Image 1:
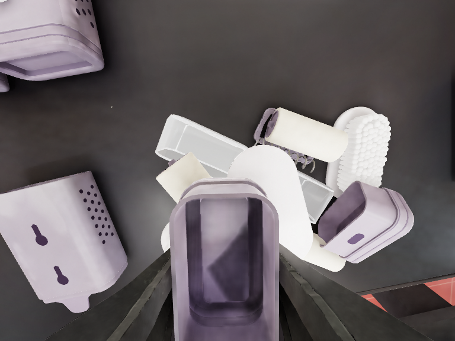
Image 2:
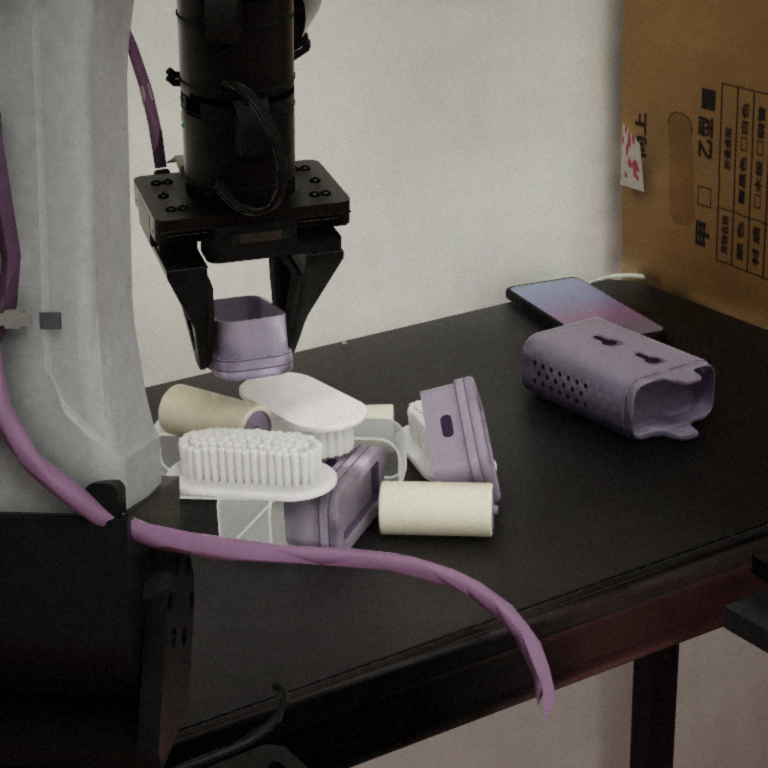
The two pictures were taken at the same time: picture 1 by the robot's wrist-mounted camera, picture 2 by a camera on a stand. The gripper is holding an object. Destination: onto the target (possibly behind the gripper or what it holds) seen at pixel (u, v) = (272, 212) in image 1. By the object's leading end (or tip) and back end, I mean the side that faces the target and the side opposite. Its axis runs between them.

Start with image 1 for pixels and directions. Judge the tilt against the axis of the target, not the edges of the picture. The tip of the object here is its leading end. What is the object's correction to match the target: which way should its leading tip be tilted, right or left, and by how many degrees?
Right, 3 degrees

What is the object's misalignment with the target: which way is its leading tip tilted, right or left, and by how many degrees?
Left, 3 degrees

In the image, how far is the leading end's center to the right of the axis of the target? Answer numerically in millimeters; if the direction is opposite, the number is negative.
-33.0

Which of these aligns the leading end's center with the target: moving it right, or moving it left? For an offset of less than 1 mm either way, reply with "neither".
right

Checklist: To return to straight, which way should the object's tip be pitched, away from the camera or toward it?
The tip should be pitched 8° toward the camera.

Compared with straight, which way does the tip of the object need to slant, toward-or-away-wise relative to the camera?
Toward the camera

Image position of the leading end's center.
(224, 245)

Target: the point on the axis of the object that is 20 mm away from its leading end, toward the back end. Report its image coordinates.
(225, 268)

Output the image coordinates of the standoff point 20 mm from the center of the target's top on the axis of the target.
(281, 228)

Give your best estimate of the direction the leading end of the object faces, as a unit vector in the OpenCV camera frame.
[-0.03, -0.08, 1.00]

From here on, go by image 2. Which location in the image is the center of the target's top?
(301, 397)

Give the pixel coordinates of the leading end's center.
(244, 364)

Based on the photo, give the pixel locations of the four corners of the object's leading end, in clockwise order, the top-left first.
(194, 357), (264, 347), (297, 373), (222, 384)

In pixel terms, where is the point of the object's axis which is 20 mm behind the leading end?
(241, 329)

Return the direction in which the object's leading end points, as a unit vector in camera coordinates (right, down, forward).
[0.07, 0.97, 0.24]

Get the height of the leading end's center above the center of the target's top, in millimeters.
27.0 mm

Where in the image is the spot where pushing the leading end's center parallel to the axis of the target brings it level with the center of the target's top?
(247, 409)

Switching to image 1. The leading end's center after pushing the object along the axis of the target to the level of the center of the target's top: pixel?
(224, 220)

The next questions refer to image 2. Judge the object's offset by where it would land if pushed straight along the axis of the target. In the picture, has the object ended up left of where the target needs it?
Yes
